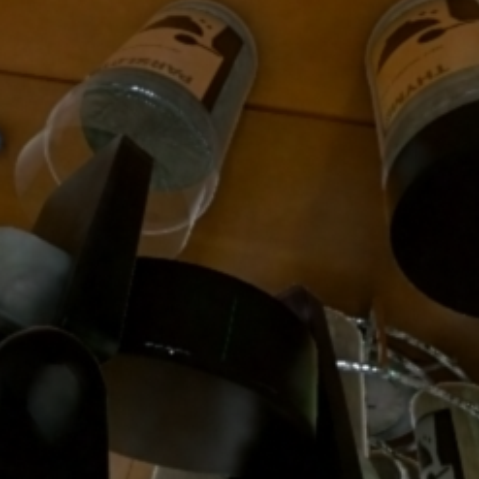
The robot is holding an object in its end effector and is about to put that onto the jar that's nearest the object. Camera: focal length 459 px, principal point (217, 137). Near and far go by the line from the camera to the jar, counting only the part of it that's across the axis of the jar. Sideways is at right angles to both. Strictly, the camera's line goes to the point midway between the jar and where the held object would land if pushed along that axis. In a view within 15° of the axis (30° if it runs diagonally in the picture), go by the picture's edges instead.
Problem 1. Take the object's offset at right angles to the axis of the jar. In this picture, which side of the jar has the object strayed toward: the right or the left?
It has strayed toward the right.

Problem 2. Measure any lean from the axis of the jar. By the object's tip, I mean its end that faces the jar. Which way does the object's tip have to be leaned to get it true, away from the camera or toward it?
Away

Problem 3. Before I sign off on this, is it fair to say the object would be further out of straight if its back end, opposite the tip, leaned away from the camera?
Yes

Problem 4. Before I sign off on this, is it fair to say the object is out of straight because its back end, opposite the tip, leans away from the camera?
Yes

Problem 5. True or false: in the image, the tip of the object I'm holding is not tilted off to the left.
False

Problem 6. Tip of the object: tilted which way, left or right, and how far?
5° to the left

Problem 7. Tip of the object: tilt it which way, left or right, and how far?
5° to the right
